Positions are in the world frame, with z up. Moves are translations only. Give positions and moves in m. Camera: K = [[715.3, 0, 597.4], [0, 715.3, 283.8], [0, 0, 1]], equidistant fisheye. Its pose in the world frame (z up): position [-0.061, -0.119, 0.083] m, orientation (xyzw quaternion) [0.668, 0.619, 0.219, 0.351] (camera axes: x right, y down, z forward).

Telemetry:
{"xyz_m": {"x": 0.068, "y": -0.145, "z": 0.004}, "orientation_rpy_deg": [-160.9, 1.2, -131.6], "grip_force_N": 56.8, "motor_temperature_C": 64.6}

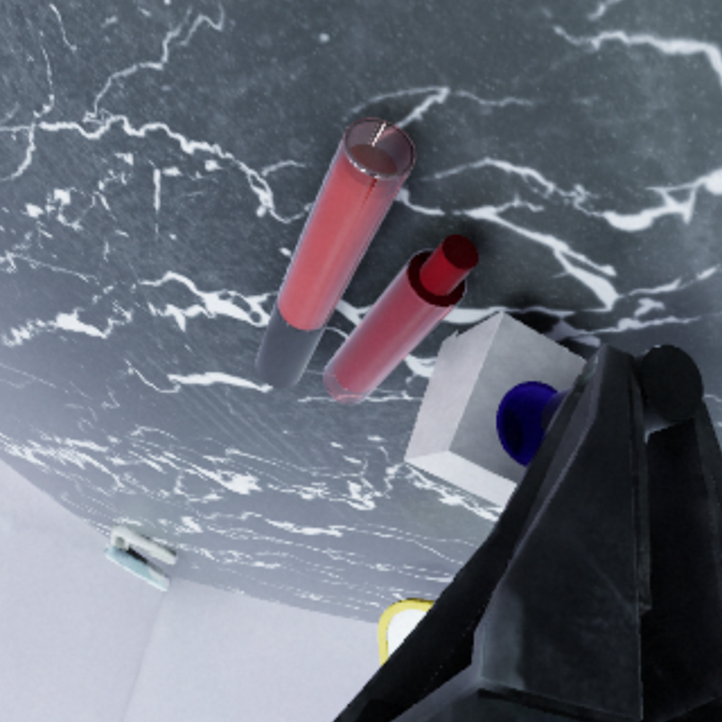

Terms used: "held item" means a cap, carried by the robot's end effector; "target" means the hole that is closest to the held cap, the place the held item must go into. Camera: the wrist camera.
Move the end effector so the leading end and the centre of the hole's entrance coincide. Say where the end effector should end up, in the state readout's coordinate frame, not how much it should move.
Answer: {"x": 0.064, "y": -0.152, "z": 0.007}
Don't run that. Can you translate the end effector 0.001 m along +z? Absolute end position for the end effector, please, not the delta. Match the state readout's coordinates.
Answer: {"x": 0.068, "y": -0.145, "z": 0.005}
